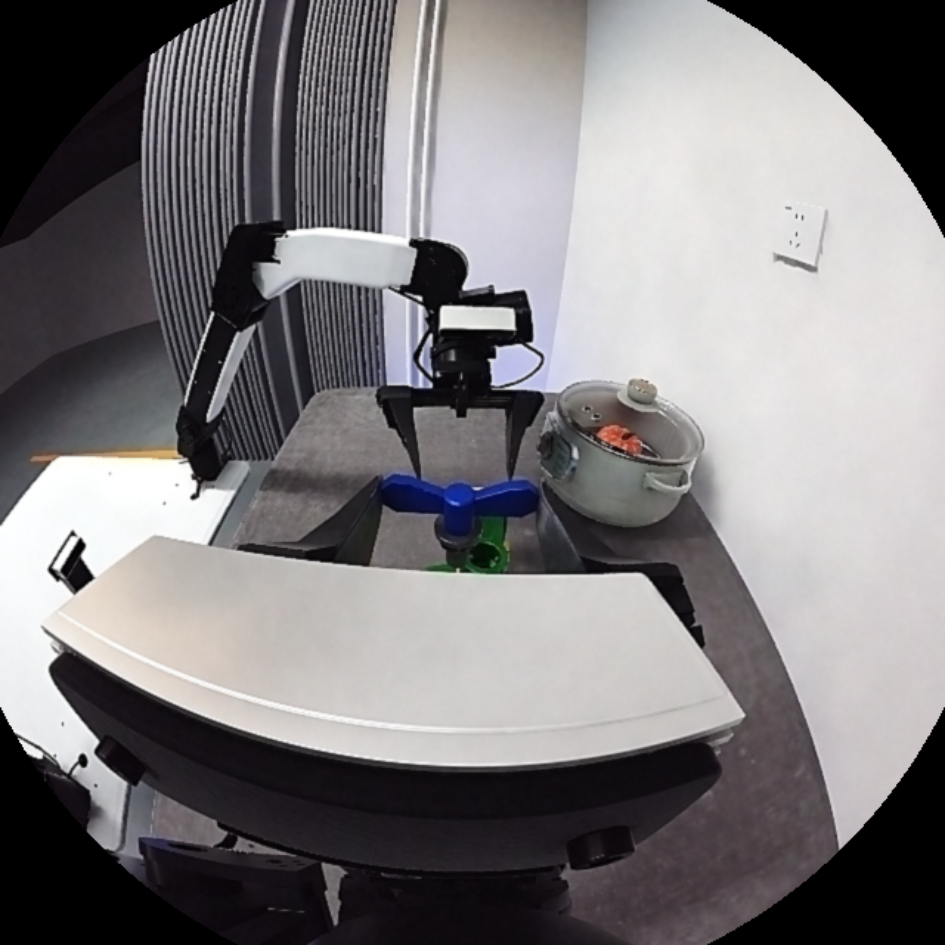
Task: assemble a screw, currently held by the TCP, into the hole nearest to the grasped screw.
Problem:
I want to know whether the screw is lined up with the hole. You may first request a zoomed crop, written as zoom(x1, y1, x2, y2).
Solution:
zoom(360, 470, 540, 650)
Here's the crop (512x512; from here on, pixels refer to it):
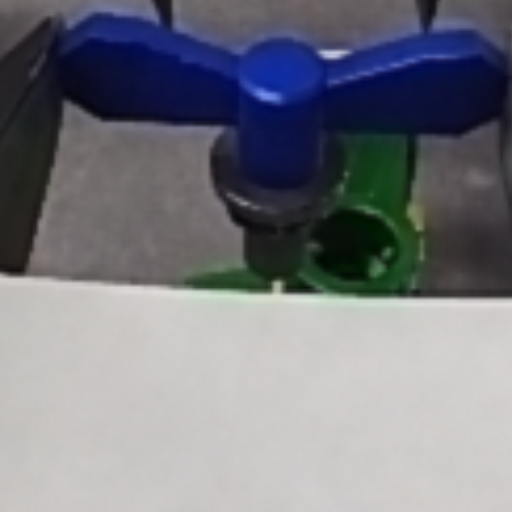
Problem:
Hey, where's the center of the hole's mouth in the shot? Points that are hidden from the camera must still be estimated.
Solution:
(353, 241)
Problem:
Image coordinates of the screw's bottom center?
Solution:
(274, 260)
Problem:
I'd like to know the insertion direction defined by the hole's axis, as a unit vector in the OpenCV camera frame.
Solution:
[-0.06, 0.78, 0.63]
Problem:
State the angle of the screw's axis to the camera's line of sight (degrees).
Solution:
36°
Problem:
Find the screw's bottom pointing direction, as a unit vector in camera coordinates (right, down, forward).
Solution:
[-0.06, 0.76, 0.64]
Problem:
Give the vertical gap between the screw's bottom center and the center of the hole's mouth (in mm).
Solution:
15.6 mm
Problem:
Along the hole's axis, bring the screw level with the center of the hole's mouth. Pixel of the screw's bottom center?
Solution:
(272, 305)
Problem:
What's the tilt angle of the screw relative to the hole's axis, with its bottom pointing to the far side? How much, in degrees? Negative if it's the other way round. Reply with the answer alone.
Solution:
1
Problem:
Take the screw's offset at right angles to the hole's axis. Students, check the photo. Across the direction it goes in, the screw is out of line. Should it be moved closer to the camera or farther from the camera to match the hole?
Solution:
Farther
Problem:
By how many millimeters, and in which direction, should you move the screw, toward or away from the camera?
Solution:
18.9 mm away from the camera
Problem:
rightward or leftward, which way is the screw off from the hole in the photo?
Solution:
leftward
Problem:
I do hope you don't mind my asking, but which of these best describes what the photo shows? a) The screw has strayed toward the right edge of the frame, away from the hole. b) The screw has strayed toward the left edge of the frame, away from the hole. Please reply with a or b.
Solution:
b
